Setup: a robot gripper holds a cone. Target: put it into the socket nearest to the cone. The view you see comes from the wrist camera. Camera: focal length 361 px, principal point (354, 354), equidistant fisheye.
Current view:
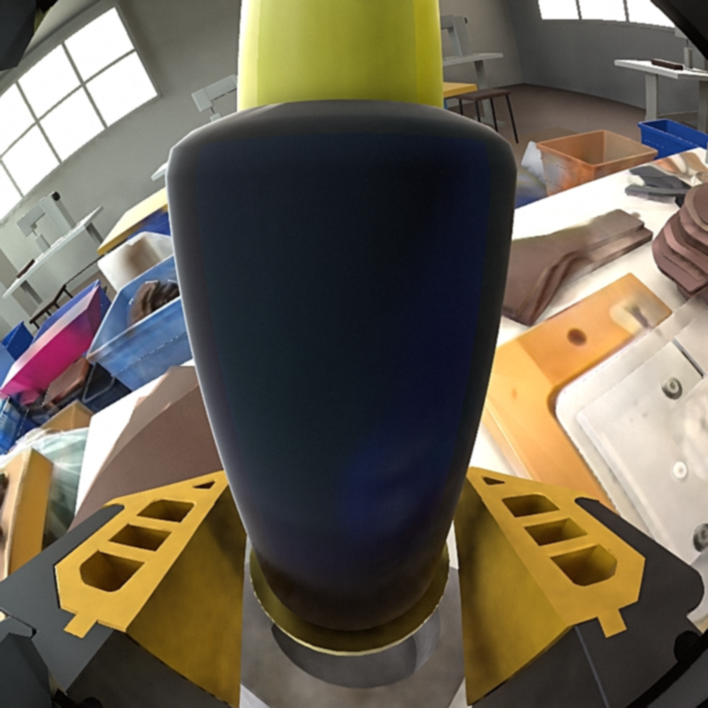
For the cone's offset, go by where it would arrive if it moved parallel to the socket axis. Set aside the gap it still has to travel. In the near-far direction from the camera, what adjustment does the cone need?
Move it nearer the camera.
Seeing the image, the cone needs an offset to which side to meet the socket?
The right
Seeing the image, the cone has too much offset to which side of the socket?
The left
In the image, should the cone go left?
No
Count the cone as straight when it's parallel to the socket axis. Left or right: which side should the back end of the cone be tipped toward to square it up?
Right
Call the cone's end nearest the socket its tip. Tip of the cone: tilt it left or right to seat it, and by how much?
Left by 5°
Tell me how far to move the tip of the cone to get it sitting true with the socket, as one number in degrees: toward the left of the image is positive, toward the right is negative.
5°
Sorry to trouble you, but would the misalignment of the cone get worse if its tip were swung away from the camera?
Yes
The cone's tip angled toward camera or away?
away
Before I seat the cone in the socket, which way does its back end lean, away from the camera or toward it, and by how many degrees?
Toward the camera, by 20 degrees.
